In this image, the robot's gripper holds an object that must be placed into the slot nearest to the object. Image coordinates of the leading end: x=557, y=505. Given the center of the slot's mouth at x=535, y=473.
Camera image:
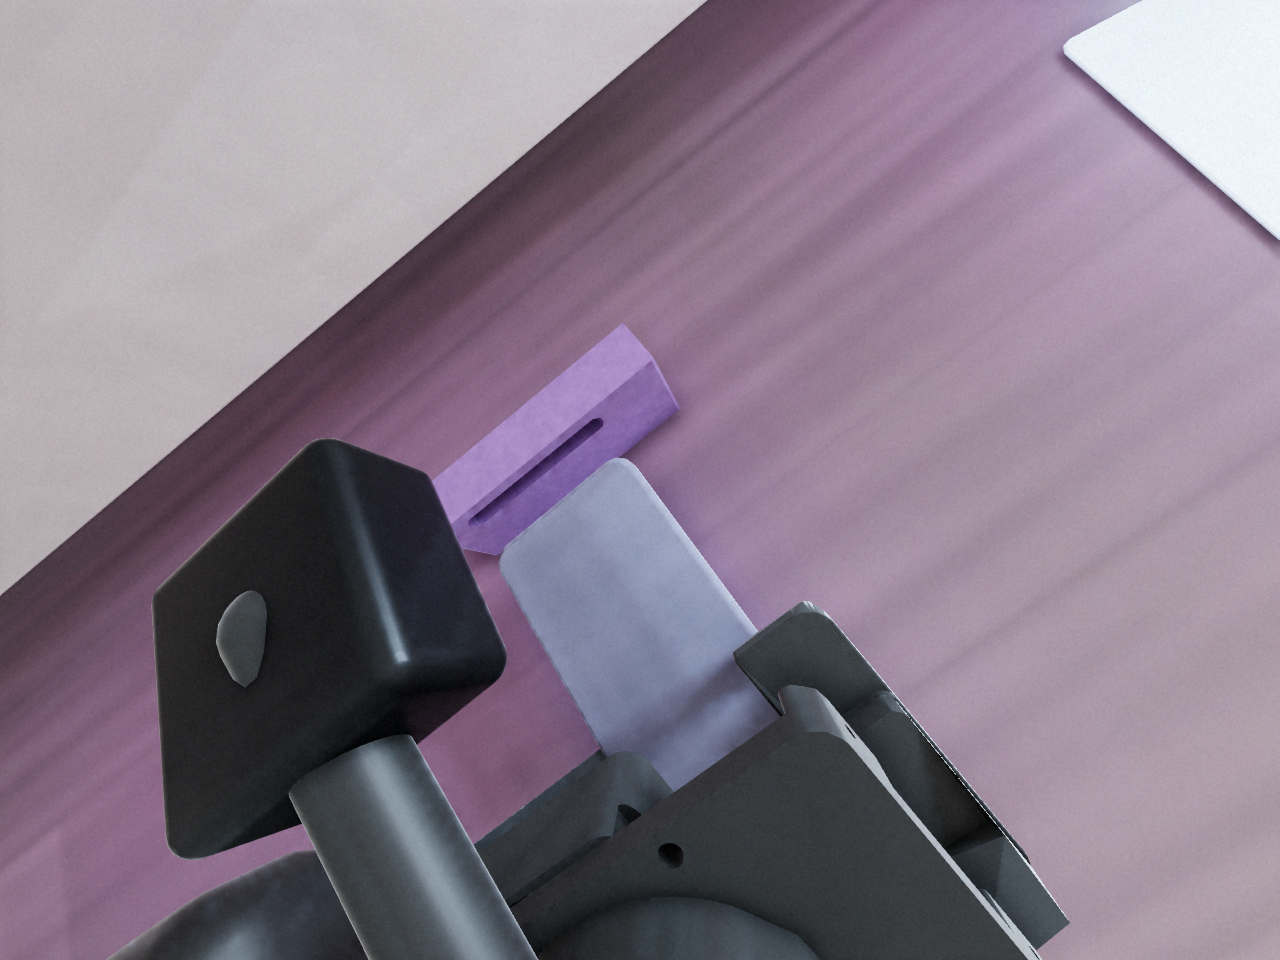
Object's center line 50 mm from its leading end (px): x=623, y=607
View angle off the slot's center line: 60°
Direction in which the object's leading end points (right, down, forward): [-0.56, -0.76, 0.32]
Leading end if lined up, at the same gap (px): x=556, y=505
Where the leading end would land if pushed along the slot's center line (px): x=536, y=473

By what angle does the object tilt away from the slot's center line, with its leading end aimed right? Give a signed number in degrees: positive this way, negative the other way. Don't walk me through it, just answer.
0

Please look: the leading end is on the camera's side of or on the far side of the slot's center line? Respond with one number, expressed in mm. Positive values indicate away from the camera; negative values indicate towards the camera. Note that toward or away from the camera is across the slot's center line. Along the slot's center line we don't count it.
0

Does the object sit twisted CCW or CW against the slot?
It sits twisted 5° CCW.

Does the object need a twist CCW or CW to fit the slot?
It needs a 5° twist CW.

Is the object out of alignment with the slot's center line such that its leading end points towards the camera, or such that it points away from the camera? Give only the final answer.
Towards
